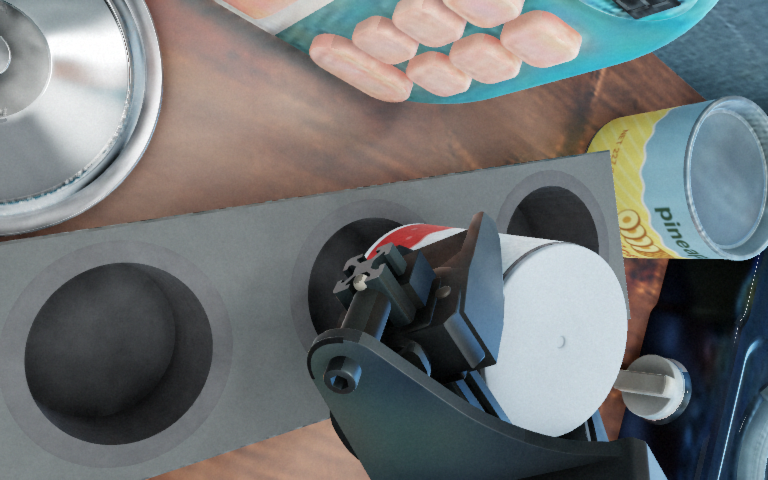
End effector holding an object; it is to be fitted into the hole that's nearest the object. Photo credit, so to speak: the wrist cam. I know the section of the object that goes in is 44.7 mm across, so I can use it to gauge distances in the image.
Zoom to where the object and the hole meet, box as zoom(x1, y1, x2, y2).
zoom(200, 40, 630, 470)
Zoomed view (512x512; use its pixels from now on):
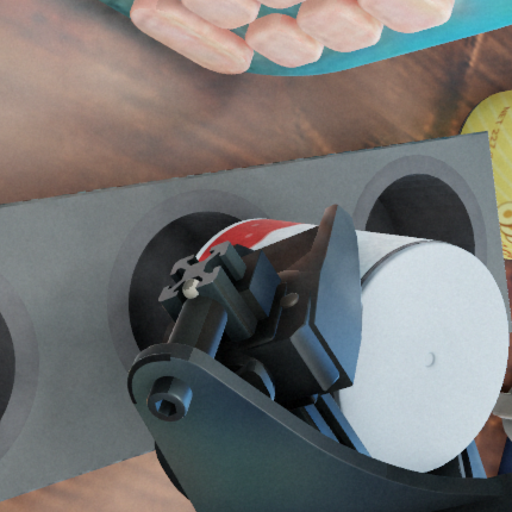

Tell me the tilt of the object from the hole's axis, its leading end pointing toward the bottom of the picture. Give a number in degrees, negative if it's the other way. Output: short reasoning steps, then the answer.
Leading end at (253, 307)
50 mm back along its center line: (393, 349)
If it were straight, that would be at (393, 321)
The difference has a component of 27.3 px toward the bottom of the picture
At about 5.07 px/mm, that's 27.3 / 5.07 = 5.4 mm
Its back end leans asin(5.4 / 50) = 6° that way, so its leading end points toward the top of the picture
=> -6

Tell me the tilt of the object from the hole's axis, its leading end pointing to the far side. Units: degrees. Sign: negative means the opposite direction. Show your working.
If it were straight, the object would be seen about 34° from end-on
It's seen about 36° from end-on
Its back end leans 36 - 34 = 2° to the far side, so its leading end points to the near side
=> -2

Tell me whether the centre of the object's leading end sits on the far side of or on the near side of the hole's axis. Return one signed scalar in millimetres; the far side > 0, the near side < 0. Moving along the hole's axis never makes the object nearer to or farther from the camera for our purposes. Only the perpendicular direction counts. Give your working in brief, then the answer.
Leading end at (253, 307), hole at (209, 300)
Gap along the axis ≈ 13.5 mm
Pushed straight in, it lands at (224, 304)
Its miss has a component of 14.9 px to the far side
Scale that way ≈ 3.31 px/mm
Offset = 14.9 / 3.31 = 4.5 mm
=> +4.5

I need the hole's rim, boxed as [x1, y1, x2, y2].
[128, 211, 282, 390]

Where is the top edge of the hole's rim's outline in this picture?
(218, 212)

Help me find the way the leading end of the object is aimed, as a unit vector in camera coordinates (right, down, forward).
[-0.53, -0.10, 0.85]
